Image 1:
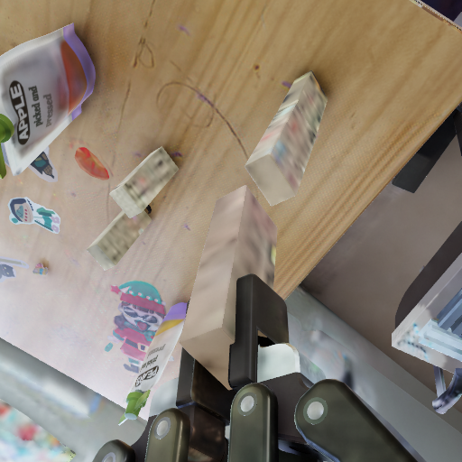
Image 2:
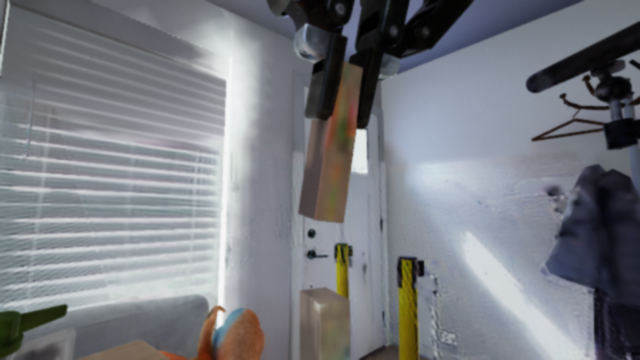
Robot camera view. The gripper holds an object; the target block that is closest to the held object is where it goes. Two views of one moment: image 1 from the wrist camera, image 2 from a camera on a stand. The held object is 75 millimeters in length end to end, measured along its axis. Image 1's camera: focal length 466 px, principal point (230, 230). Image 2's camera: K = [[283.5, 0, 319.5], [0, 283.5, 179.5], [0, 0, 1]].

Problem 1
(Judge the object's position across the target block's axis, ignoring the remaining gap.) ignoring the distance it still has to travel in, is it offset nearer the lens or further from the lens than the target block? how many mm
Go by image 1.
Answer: nearer the lens, 1.8 mm
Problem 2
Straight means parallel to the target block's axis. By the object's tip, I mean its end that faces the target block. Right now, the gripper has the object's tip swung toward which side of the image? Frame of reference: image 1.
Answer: Left
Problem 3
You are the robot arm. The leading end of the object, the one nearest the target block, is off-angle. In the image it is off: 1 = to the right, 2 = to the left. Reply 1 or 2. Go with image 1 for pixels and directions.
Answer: 2
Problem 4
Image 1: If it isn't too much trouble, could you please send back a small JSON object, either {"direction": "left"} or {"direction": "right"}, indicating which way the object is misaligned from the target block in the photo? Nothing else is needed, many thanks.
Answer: {"direction": "left"}
